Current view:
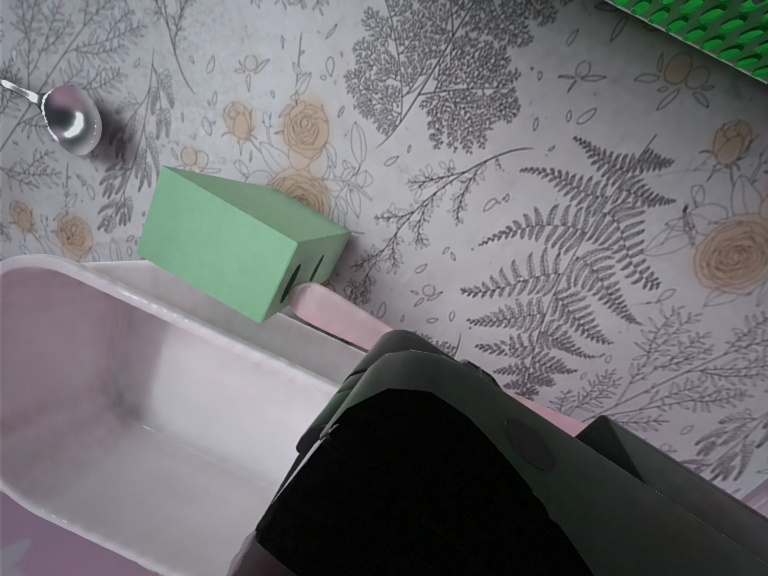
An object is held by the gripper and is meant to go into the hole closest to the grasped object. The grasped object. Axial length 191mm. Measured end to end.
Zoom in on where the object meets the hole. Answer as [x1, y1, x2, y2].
[240, 240, 390, 390]
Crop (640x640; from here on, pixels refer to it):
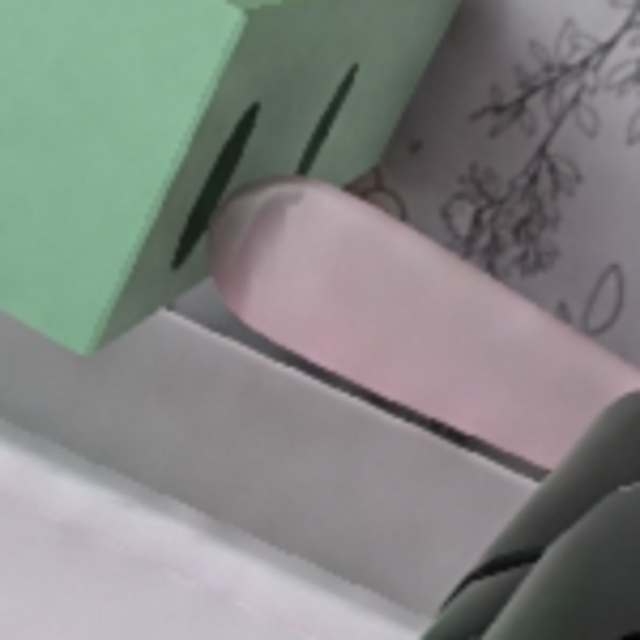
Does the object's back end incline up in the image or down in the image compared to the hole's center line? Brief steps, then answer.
Leading end at [211, 216]
30 mm back along its center line: [507, 369]
If it were straight, that would be at [501, 381]
The difference has a component of 13.1 px up in the image
At about 11.13 px/mm, that's 13.1 / 11.13 = 1.2 mm
Its back end leans asin(1.2 / 30) = 2° that way, so its leading end points down in the image
=> up
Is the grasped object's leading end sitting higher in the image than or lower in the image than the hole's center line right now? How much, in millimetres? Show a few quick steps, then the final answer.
Leading end at [211, 216], hole at [214, 188]
Gap along the axis ≈ 1.1 mm
Pushed straight in, it lands at [200, 209]
Its miss has a component of 25.6 px down in the image
Scale that way ≈ 11.25 px/mm
Offset = 25.6 / 11.25 = 2.3 mm
=> 2.3 mm lower
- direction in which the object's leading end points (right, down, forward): [-0.88, -0.47, -0.07]
